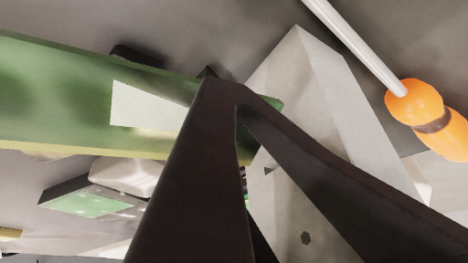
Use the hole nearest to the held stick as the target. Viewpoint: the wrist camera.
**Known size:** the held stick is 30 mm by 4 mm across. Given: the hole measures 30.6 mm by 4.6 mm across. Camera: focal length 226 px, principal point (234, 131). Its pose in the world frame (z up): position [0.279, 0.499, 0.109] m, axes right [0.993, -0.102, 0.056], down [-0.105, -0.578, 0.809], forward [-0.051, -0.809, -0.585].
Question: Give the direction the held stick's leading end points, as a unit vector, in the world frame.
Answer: [0.83, -0.54, -0.12]
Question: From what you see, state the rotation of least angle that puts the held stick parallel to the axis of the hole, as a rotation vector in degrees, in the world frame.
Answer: [-4, -5, -5]
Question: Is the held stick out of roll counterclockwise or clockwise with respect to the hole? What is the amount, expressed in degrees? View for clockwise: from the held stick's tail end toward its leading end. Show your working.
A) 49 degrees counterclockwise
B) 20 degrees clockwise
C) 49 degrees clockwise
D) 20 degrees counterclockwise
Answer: Across its leading end, its midline runs from (248, 162) to (282, 102)
Matched to the hole, that would run from (244, 153) to (287, 111)
So it's rolled about 20° counterclockwise
Final answer: D
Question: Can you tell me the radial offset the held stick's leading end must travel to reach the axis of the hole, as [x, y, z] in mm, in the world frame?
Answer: [-2.2, -2.7, 3.9]
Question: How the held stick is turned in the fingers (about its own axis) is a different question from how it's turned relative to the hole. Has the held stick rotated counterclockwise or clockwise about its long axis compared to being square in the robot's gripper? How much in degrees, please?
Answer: 10 degrees counterclockwise
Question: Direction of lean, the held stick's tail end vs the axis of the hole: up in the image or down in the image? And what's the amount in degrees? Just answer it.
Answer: 8 degrees down
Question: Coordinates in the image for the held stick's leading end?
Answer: (263, 134)
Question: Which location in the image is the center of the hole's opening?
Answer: (287, 156)
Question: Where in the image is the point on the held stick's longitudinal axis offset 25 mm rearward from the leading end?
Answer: (203, 125)
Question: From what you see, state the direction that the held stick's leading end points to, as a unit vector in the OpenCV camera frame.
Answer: [0.88, 0.13, 0.46]
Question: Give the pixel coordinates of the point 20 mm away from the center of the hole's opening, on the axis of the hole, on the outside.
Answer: (248, 144)
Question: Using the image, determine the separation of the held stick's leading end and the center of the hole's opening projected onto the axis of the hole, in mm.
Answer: 14.6
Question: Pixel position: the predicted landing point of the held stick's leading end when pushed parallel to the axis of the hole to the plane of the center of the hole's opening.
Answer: (291, 144)
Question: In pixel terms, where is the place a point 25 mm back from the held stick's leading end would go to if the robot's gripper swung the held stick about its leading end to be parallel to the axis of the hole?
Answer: (205, 115)
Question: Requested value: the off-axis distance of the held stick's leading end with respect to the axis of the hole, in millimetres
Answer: 5.3
